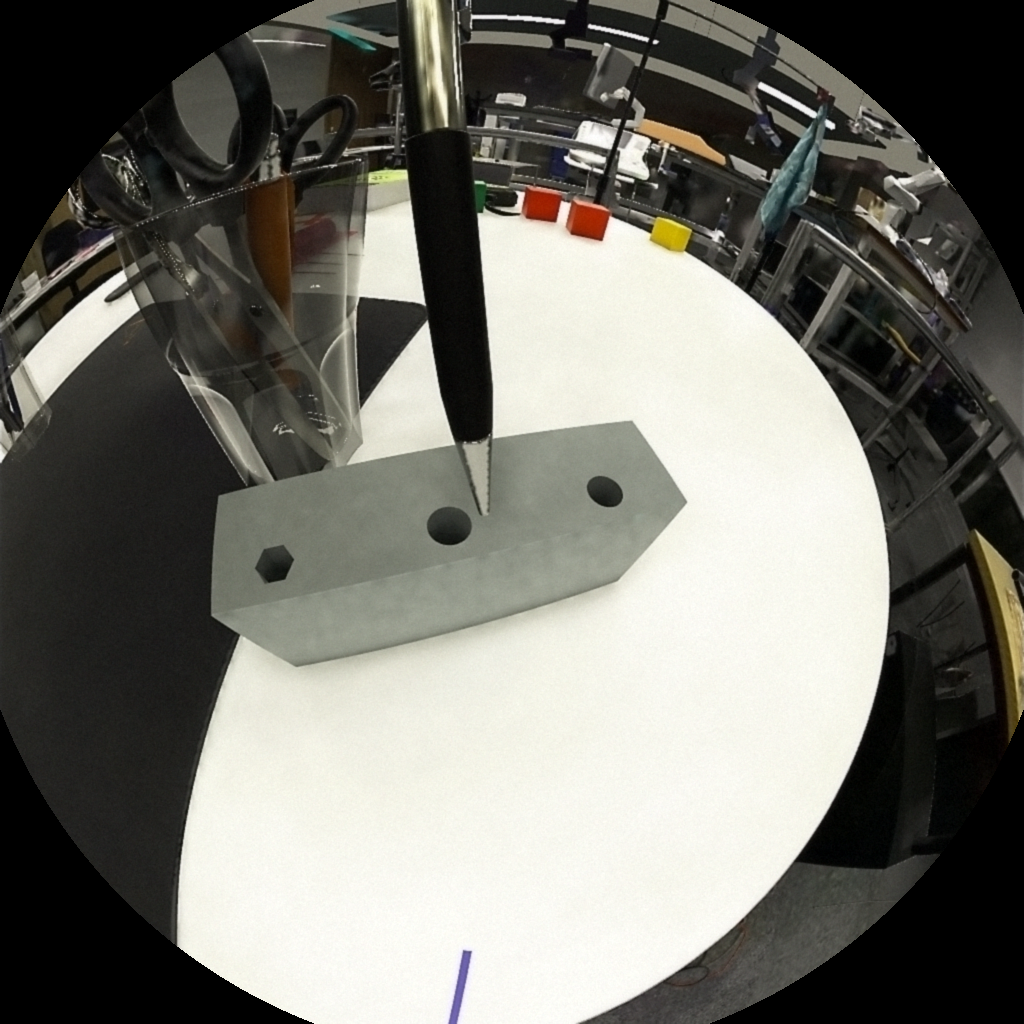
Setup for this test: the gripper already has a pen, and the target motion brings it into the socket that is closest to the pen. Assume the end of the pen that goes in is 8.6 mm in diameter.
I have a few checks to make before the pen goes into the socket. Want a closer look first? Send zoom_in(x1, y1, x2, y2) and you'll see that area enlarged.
zoom_in(380, 370, 610, 600)
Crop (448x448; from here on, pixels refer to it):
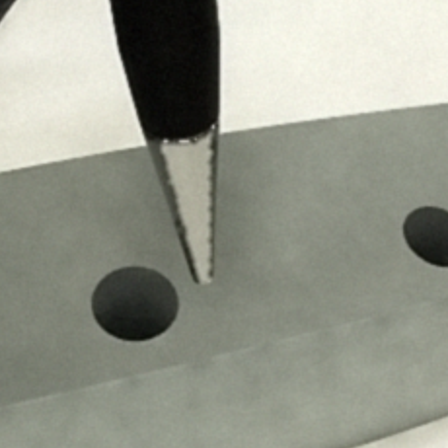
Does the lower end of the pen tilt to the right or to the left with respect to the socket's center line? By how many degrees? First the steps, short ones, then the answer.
Lower end at (203, 278)
20 mm back along its center line: (179, 118)
If it were straight, that would be at (224, 149)
The difference has a component of 46.2 px to the left
At about 11.47 px/mm, that's 46.2 / 11.47 = 4.0 mm
Its tail end leans asin(4.0 / 20) = 12° that way, so its lower end points to the right
Answer: Right, 12 deg
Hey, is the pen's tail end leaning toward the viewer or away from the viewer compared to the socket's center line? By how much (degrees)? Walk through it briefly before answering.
If it were straight, the pen would be seen about 34° from end-on
It's seen about 46° from end-on
Its tail end leans 46 - 34 = 12° away from the viewer, so its lower end points toward the viewer
Answer: Away, 12 deg
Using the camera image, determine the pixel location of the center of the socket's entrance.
(135, 302)
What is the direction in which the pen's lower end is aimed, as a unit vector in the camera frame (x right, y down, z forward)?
[0.06, 0.71, 0.70]
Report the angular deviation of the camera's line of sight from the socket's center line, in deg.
31 deg
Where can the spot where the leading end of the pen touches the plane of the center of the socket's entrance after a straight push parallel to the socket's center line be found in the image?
(198, 309)
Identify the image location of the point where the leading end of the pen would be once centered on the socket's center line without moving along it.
(135, 270)
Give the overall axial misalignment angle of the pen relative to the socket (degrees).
16 deg
